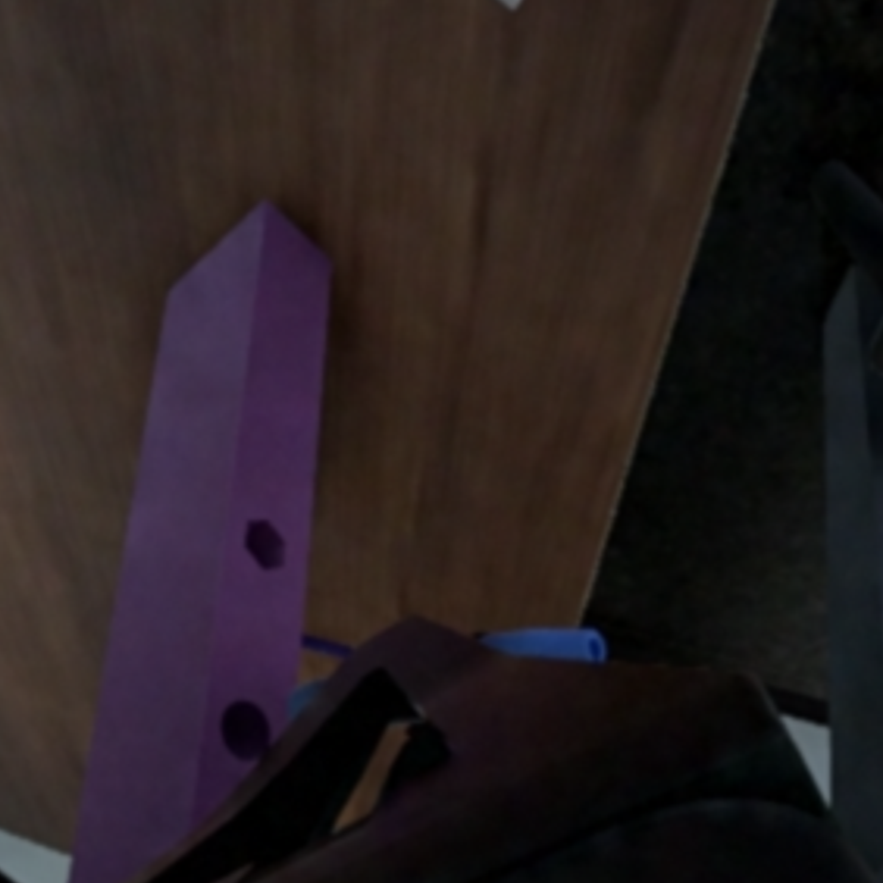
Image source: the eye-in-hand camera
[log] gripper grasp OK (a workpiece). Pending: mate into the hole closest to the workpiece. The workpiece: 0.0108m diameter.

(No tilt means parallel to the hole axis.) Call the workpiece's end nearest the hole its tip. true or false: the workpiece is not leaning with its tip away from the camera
false
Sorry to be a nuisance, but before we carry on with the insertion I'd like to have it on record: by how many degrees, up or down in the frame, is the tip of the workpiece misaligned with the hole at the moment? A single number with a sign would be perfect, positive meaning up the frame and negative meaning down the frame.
+3°
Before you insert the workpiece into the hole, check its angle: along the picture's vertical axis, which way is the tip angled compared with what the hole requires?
Up
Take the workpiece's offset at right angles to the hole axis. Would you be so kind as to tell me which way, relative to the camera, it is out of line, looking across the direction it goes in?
Toward the camera
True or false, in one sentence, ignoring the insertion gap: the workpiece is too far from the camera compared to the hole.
False, it is not too far from the camera.
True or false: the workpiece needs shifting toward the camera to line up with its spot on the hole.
False
